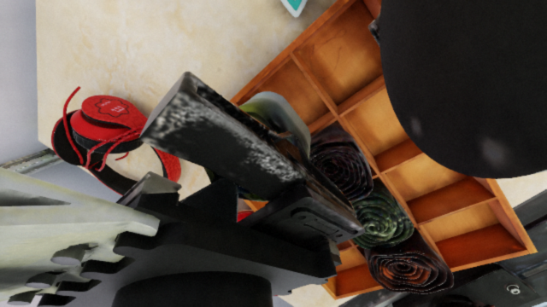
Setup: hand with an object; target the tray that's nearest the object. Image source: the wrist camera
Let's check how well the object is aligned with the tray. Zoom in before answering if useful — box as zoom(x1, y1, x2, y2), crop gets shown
zoom(140, 0, 370, 230)
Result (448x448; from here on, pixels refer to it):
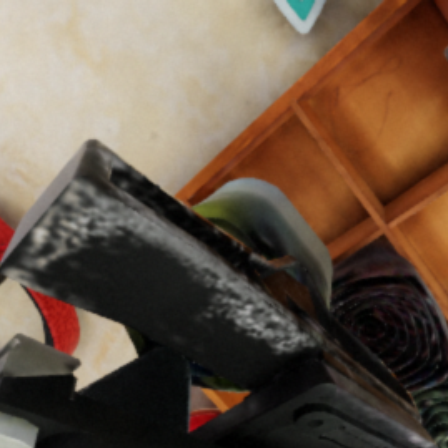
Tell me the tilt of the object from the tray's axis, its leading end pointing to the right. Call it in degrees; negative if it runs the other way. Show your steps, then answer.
Leading end at (247, 263)
10 mm back along its center line: (243, 270)
If it were straight, that would be at (242, 269)
The difference has a component of 1.1 px to the right
At about 1.86 px/mm, that's 1.1 / 1.86 = 0.6 mm
Its rear end leans asin(0.6 / 10) = 3° that way, so its leading end points to the left
=> -3
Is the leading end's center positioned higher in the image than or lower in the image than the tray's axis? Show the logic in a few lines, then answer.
Leading end at (247, 263), tray at (279, 213)
Gap along the axis ≈ 31.6 mm
Pushed straight in, it lands at (261, 245)
Its miss has a component of 33.5 px toward the bottom of the picture
Scale that way ≈ 1.64 px/mm
Offset = 33.5 / 1.64 = 20.4 mm
=> lower
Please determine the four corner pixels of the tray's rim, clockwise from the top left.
(186, 199), (290, 104), (380, 228), (270, 301)
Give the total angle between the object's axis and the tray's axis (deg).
4 deg
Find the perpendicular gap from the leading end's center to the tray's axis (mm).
23.2 mm
